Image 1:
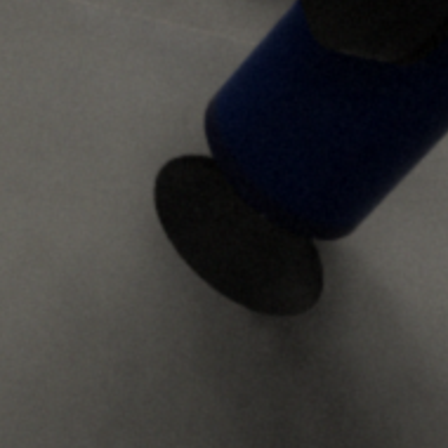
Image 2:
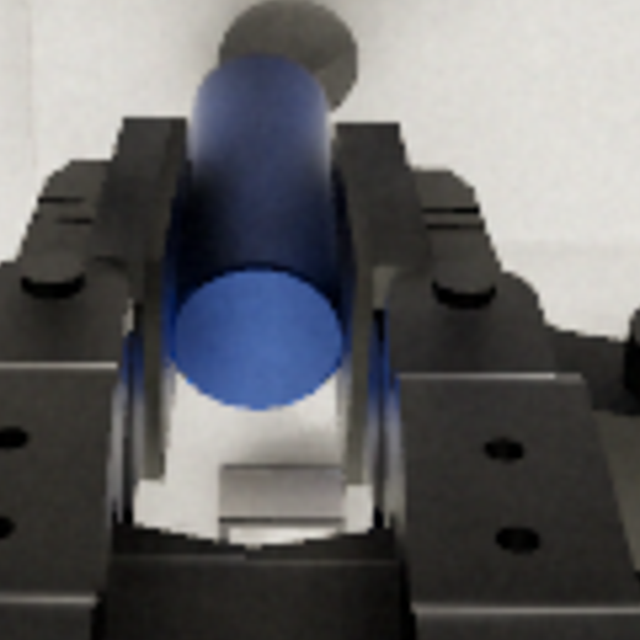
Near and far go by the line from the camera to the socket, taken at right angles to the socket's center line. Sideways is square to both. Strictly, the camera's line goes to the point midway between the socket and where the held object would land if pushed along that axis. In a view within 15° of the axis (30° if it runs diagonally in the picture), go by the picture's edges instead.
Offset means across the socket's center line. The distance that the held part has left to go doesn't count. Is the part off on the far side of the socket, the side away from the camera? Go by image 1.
Yes
